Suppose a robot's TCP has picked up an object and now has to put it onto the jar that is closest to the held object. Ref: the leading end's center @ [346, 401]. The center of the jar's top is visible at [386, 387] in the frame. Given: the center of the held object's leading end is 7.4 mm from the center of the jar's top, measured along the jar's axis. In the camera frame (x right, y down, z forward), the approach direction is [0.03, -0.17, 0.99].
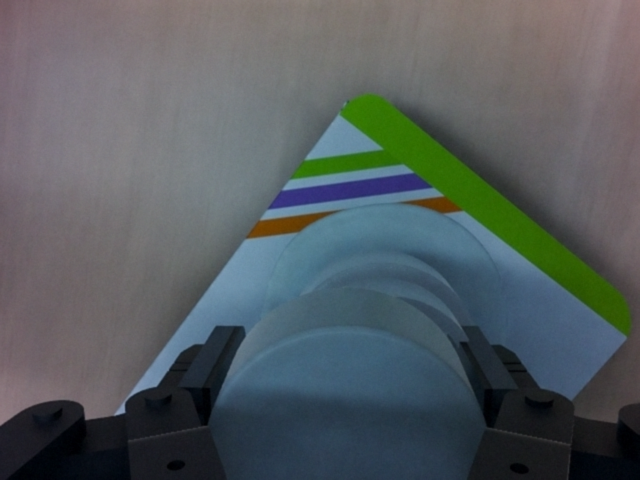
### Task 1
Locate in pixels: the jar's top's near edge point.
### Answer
[378, 295]

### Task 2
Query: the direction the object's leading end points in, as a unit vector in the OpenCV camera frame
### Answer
[0.04, -0.23, 0.97]

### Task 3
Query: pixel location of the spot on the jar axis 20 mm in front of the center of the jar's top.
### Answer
[394, 427]

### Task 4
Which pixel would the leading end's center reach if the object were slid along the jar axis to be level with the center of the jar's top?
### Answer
[345, 388]

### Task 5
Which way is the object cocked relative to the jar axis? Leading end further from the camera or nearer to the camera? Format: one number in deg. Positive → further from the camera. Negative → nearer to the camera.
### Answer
-4

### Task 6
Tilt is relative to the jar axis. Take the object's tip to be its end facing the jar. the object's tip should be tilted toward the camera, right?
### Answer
no
